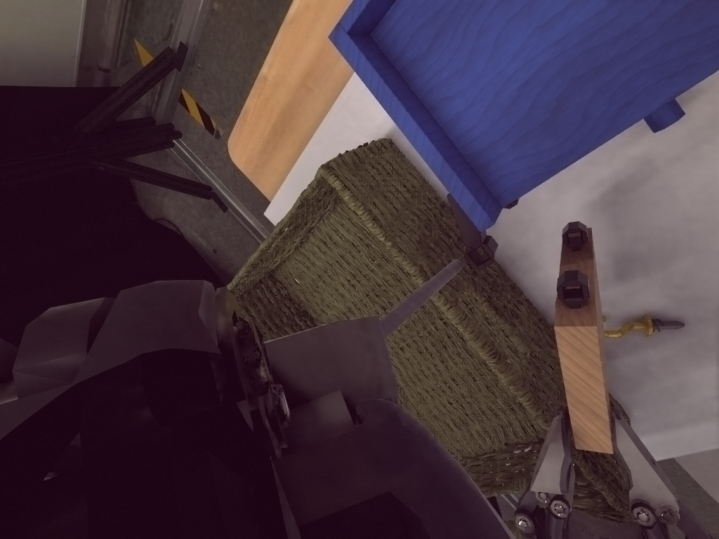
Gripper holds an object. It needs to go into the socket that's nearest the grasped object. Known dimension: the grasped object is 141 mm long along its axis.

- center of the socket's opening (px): (479, 256)
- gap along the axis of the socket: 3.2 mm
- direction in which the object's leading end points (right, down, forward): [0.55, -0.31, 0.78]
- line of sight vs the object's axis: 26°
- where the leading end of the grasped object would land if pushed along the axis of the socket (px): (461, 259)

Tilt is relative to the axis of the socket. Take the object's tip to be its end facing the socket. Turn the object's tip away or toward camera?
toward

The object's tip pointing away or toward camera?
away

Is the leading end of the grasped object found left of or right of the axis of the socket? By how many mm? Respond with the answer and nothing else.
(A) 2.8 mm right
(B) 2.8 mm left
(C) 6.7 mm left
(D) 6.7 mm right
C

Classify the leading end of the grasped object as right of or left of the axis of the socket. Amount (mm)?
left, 6.7 mm
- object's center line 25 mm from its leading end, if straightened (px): (446, 286)

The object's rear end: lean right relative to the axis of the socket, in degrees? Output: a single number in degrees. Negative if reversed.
-8

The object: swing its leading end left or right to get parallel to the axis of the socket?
left

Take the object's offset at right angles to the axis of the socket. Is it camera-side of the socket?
No.

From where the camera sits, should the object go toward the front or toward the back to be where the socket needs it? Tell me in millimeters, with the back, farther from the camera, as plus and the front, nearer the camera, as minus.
-6.2 mm
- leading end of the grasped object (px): (460, 262)
